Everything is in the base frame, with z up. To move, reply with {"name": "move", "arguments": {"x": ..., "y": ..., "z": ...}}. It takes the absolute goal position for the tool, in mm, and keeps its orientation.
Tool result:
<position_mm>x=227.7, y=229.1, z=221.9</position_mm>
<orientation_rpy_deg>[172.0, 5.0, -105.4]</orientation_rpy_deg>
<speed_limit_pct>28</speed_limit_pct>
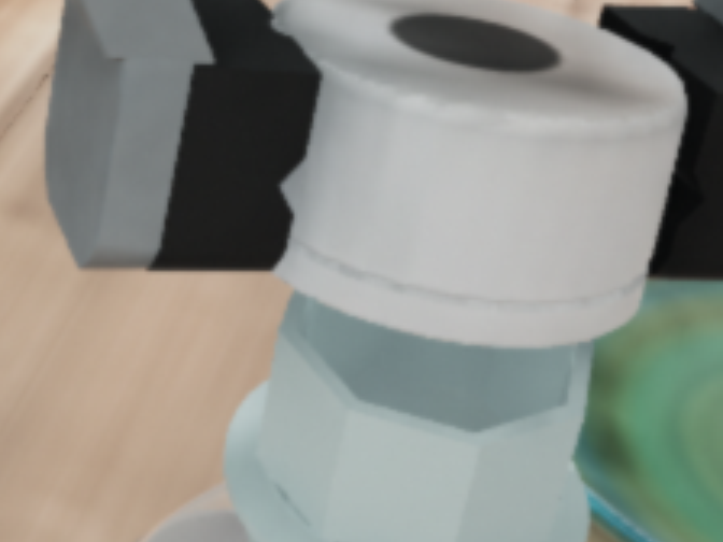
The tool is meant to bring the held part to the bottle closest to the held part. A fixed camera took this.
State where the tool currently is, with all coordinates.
x=227.7, y=229.1, z=221.9
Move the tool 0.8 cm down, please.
{"name": "move", "arguments": {"x": 227.7, "y": 229.1, "z": 213.9}}
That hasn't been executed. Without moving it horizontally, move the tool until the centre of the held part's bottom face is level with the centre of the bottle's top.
{"name": "move", "arguments": {"x": 227.7, "y": 229.1, "z": 212.3}}
